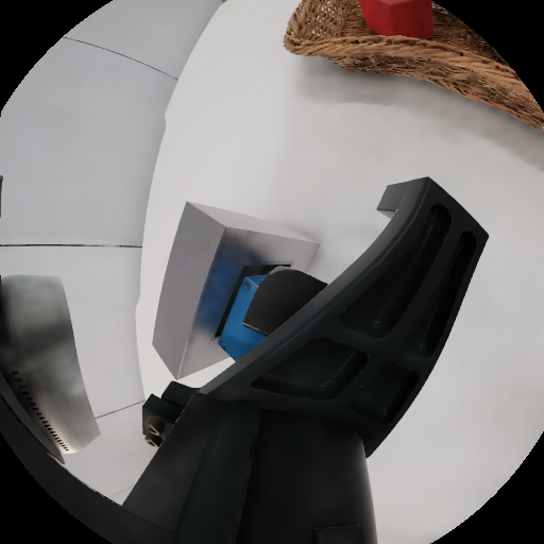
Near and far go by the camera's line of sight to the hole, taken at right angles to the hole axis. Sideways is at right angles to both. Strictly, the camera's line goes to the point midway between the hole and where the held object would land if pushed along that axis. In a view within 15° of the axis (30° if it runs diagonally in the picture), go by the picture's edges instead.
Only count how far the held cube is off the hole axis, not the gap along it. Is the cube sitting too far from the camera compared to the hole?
Yes
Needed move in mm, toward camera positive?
4 mm
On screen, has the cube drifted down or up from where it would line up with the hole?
Down
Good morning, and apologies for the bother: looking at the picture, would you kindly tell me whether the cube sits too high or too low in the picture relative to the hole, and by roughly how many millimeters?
Too low, by 3 mm
